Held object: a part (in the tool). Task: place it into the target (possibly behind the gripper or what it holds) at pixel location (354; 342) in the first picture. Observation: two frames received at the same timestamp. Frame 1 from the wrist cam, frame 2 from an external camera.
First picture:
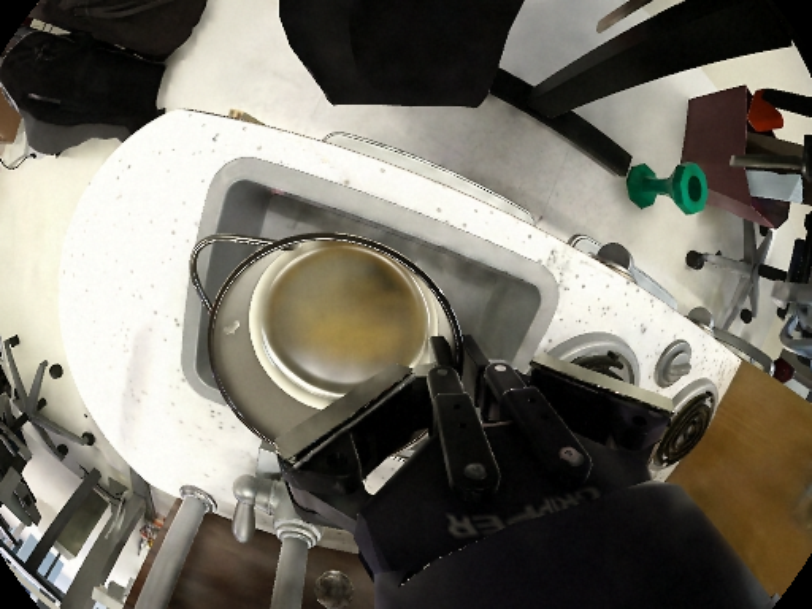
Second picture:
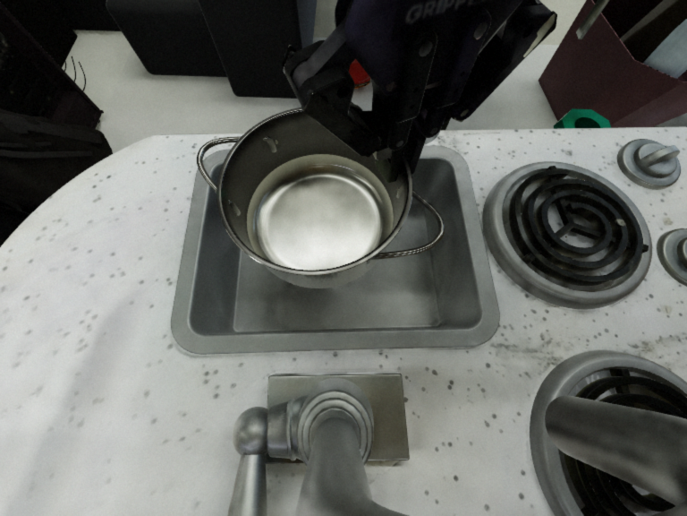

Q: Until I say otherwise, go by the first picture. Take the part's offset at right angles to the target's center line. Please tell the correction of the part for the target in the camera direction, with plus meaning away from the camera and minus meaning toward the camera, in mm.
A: +11.9 mm

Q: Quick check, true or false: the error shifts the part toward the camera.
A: True

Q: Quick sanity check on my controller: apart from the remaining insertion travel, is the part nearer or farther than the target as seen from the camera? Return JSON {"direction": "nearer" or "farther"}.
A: {"direction": "nearer"}

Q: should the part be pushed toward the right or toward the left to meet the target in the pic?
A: toward the right

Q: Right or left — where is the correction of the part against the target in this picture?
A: Right

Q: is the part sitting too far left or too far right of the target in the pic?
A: too far left
